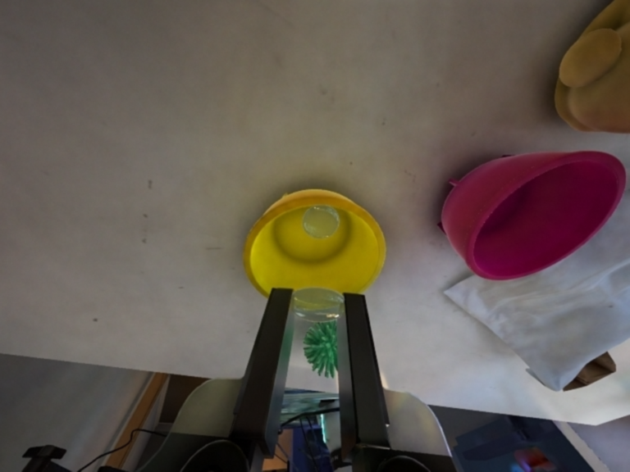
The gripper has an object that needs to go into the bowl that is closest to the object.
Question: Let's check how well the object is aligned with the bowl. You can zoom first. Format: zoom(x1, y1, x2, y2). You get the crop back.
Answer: zoom(120, 110, 390, 380)
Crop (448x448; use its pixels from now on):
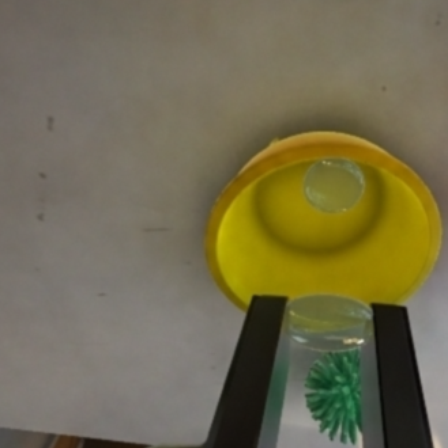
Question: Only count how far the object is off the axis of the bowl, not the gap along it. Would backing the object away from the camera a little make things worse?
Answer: Yes
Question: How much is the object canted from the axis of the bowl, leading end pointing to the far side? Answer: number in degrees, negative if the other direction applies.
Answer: -19
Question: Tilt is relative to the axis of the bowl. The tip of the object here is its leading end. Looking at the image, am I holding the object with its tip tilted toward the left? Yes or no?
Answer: No
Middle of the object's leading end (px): (329,309)
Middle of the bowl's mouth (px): (325,256)
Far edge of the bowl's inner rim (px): (333,325)
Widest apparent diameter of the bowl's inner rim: 214 px
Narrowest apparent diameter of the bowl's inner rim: 166 px
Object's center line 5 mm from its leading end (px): (327,332)
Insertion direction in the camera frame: [-0.08, -0.52, 0.85]
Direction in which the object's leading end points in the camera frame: [0.07, -0.77, 0.63]
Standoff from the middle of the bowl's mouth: 15.0 mm
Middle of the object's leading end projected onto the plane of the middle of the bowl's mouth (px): (323,263)
